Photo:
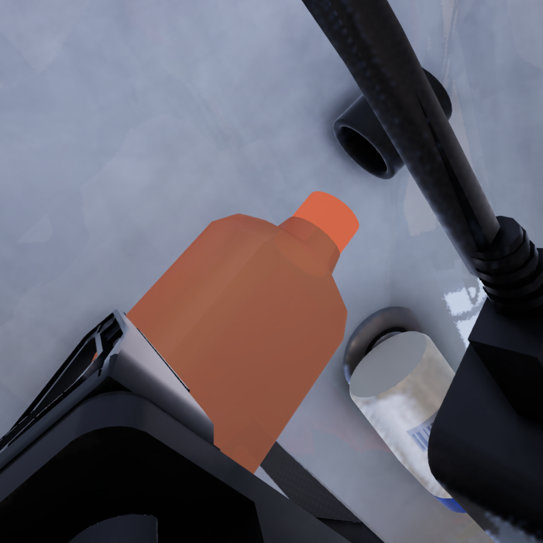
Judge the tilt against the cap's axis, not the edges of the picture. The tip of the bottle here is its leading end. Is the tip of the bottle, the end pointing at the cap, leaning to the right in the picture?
No
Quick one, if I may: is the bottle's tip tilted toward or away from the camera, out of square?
Away
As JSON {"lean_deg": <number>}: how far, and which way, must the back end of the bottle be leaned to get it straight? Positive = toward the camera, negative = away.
{"lean_deg": -16}
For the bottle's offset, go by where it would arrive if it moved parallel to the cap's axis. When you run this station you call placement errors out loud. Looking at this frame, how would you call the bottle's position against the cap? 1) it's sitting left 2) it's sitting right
2
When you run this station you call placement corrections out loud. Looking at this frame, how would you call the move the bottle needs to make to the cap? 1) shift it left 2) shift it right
1
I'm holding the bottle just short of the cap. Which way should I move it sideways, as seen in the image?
Left.
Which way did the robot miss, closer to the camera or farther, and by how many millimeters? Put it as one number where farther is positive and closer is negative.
+4 mm
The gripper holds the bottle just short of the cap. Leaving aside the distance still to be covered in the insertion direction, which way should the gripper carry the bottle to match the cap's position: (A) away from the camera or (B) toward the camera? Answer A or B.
B
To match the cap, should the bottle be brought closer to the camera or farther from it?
Closer
